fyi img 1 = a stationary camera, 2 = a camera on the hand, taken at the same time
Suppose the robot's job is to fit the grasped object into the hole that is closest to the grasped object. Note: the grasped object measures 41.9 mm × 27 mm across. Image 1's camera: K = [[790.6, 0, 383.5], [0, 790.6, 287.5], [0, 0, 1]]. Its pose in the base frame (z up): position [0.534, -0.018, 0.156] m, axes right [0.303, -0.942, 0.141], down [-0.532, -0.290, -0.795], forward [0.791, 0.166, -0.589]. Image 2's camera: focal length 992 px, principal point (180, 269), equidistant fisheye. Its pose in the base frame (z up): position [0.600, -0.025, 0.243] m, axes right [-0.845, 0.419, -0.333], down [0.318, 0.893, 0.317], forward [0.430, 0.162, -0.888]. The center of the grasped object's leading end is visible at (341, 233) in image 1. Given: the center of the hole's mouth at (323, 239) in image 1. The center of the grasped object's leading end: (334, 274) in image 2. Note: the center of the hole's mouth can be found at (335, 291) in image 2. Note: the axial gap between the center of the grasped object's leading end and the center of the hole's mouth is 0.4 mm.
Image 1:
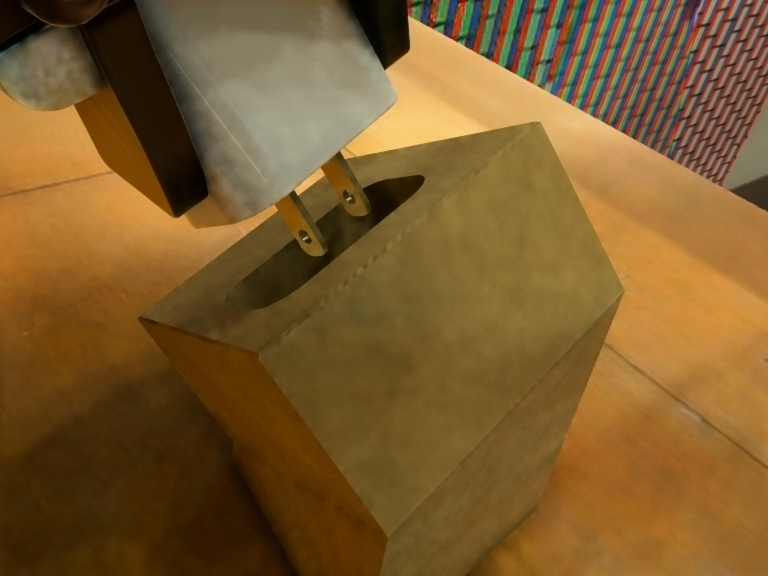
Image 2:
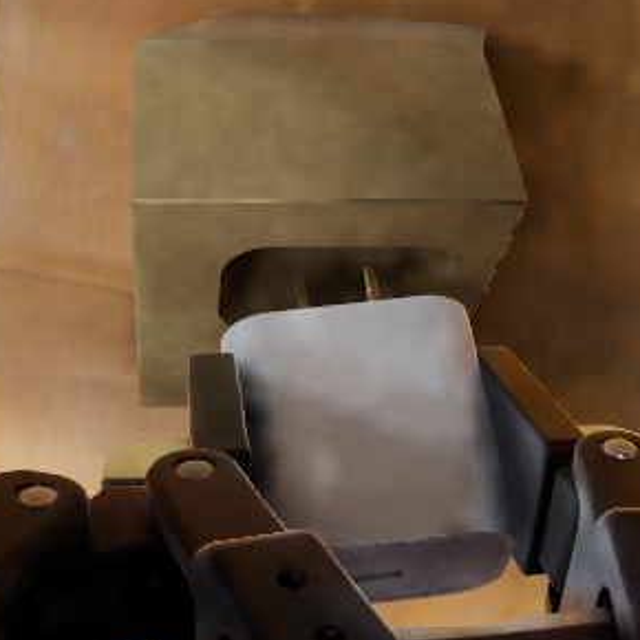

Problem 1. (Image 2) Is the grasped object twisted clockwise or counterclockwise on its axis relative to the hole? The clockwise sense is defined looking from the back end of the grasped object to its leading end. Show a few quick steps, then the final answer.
Across its leading end, its midline runs from (295, 279) to (373, 270)
Matched to the hole, that would run from (295, 275) to (372, 274)
So it's rolled about 9° counterclockwise
So: counterclockwise

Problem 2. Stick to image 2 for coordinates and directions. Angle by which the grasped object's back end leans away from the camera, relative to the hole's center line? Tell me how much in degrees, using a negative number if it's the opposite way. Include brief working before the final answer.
If it were straight, the grasped object would be seen about 56° from end-on
It's seen about 53° from end-on
Its back end leans 56 - 53 = 3° closer to the camera, so its leading end points farther from the camera
So: -3

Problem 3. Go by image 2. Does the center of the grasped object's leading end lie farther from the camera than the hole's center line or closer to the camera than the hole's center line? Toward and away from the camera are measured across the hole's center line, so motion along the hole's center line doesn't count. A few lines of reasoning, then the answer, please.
Image 2: leading end at (334, 274), hole at (335, 291)
Image 1: leading end at (341, 233), hole at (323, 239)
Let g be the gap along the axis, d the offset away from image 2's camera, and s the offset to the right in image 2
s ≈ 0.2 mm
In image 2 it looks -3.1 mm out along the axis: 0.84 g + 0.55 d = -3.1
In image 1 it looks 3.4 mm across the axis (right is positive): -0.57 d - 0.82 s = 3.4
Solving: g = 0.4 mm, d = -6.3 mm
So: closer

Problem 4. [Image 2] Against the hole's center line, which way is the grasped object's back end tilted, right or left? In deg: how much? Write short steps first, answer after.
Leading end at (334, 274)
50 mm back along its center line: (369, 530)
If it were straight, that would be at (364, 537)
The difference has a component of 6.6 px right
At about 6.43 px/mm, that's 6.6 / 6.43 = 1.0 mm
Its back end leans asin(1.0 / 50) = 1° that way, so its leading end points left
So: right, 1°

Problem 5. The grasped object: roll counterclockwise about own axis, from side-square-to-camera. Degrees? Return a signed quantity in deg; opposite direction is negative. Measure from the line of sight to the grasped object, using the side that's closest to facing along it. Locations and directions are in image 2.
-4

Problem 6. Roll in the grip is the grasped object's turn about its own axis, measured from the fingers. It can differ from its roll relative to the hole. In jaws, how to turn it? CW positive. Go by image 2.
+9°

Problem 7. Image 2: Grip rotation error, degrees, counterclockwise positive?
+9°
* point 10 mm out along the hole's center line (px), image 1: (295, 195)
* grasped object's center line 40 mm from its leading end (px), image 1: (222, 38)
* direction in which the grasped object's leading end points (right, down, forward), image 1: [0.47, 0.79, 0.40]
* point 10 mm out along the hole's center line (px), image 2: (340, 337)
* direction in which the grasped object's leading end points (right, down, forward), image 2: [-0.02, -0.78, 0.62]
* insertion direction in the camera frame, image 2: [-0.02, -0.82, 0.57]
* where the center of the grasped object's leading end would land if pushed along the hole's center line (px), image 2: (334, 273)
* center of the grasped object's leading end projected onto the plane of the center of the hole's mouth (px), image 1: (342, 235)

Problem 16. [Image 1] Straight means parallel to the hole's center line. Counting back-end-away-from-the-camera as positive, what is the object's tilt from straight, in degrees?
-3 degrees

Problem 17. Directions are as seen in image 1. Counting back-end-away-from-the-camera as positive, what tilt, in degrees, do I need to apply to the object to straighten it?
3 degrees
